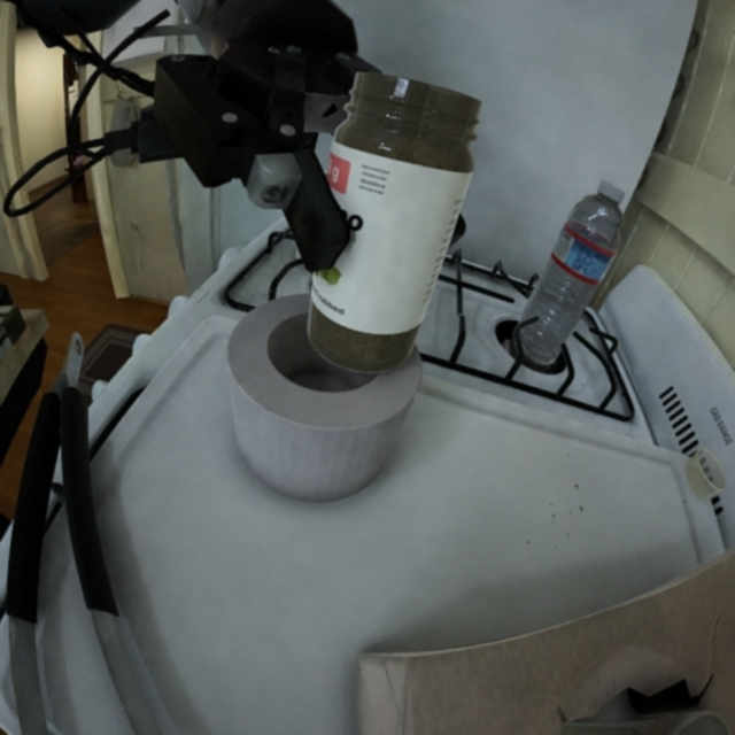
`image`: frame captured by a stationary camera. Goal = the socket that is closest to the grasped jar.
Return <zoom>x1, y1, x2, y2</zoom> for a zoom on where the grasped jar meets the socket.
<zoom>140, 0, 590, 450</zoom>
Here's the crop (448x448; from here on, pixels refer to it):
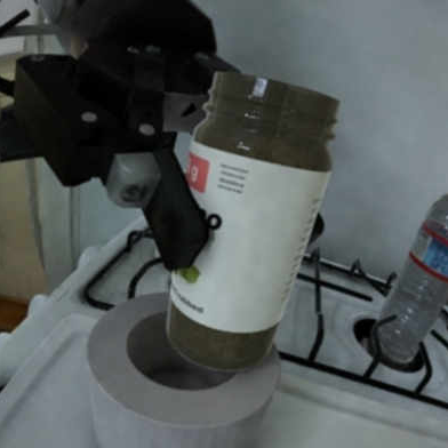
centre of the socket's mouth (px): (185, 345)
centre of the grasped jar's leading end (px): (218, 336)
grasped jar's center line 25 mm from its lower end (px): (230, 286)
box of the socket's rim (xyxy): [126, 310, 243, 390]
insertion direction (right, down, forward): [-0.19, 0.71, 0.68]
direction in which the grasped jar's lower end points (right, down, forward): [-0.19, 0.71, 0.68]
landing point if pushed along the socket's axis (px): (218, 338)
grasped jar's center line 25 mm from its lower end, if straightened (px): (230, 286)

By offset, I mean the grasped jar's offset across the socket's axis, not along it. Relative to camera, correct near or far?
Near

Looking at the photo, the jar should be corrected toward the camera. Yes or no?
Yes
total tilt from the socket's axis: 0°
